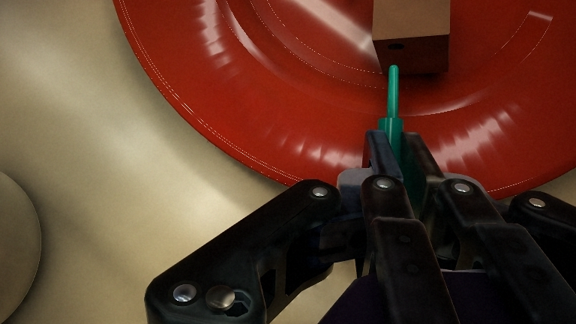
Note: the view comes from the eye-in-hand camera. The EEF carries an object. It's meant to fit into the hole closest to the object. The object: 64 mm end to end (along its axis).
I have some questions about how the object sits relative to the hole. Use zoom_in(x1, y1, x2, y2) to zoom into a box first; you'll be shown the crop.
zoom_in(340, 20, 470, 150)
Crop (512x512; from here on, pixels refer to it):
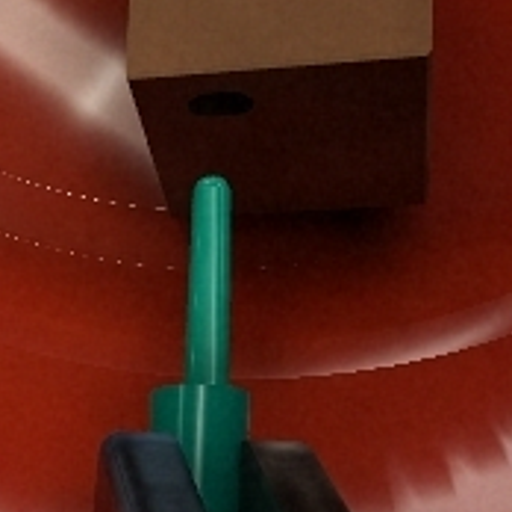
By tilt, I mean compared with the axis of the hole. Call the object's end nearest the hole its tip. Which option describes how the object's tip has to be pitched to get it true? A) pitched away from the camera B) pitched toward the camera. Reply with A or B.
A
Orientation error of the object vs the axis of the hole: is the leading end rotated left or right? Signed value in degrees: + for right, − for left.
-1
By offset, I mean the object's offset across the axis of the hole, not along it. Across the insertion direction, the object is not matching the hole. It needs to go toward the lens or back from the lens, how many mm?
Back from the lens, 2.3 mm.
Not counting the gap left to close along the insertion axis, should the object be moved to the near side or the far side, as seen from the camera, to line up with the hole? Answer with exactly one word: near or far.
far
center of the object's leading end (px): (212, 178)
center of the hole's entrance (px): (220, 104)
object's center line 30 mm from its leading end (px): (203, 475)
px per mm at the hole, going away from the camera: 4.5
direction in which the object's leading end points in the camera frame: [0.05, -0.99, 0.11]
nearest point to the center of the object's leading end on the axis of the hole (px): (217, 188)
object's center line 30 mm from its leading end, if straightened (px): (200, 469)
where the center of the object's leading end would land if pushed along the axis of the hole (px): (215, 93)
